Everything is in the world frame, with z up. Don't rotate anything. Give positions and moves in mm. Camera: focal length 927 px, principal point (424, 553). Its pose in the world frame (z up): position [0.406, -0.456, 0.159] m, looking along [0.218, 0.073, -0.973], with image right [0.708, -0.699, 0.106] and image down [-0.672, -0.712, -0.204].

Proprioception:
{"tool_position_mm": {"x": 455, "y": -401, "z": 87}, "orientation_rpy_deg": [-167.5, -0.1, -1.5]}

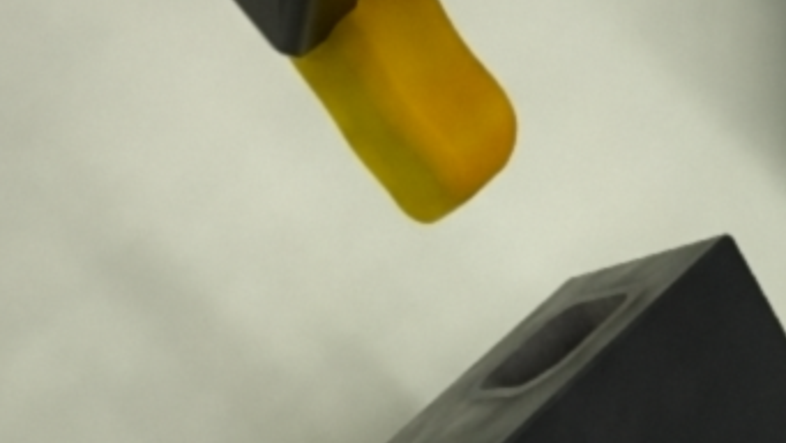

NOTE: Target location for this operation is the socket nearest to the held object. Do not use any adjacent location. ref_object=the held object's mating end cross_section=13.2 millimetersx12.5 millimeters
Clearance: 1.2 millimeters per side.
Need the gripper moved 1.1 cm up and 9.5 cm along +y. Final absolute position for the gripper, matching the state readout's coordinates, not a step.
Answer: {"x": 455, "y": -306, "z": 98}
